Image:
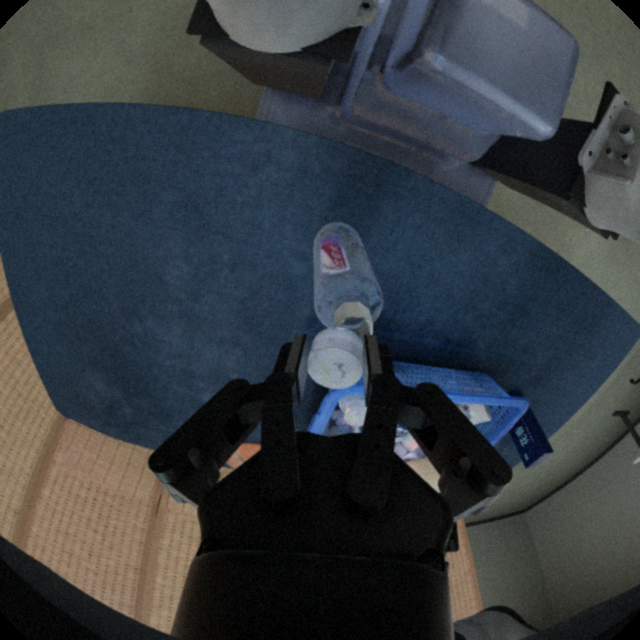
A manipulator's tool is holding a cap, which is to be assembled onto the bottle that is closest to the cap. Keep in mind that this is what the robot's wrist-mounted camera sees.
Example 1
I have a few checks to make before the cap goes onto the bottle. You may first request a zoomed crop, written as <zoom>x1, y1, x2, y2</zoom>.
<zoom>230, 270, 380, 420</zoom>
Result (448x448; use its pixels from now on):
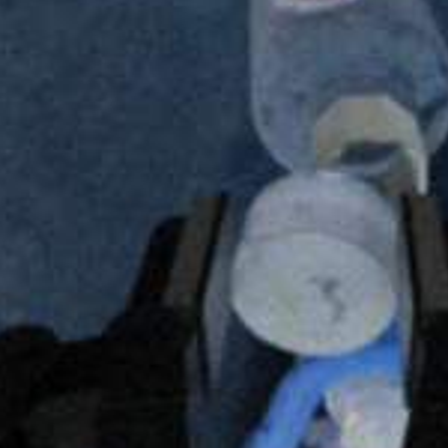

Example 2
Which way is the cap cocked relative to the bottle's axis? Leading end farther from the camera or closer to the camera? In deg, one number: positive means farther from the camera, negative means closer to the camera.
6

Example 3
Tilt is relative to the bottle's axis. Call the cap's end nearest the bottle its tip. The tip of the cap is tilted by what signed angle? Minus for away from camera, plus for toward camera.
-6°

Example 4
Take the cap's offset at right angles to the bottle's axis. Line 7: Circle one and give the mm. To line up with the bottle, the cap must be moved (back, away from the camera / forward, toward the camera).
Back, away from the camera, 3 mm

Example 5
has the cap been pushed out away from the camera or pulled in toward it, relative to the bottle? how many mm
pulled in toward the camera, 3 mm

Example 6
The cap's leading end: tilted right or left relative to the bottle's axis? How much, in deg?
10 degrees right

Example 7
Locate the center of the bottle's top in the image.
x=370, y=184

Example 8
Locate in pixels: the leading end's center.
x=323, y=232

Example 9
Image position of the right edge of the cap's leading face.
x=400, y=228

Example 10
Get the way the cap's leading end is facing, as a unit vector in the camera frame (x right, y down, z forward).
[0.15, -0.52, 0.84]

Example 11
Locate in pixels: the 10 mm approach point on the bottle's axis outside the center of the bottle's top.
x=376, y=212

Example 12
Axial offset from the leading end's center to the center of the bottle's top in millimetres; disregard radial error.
17 mm

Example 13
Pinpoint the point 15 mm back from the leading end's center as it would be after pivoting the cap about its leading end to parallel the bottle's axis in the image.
x=329, y=282

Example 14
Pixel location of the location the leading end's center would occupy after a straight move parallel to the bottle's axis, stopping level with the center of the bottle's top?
x=317, y=182
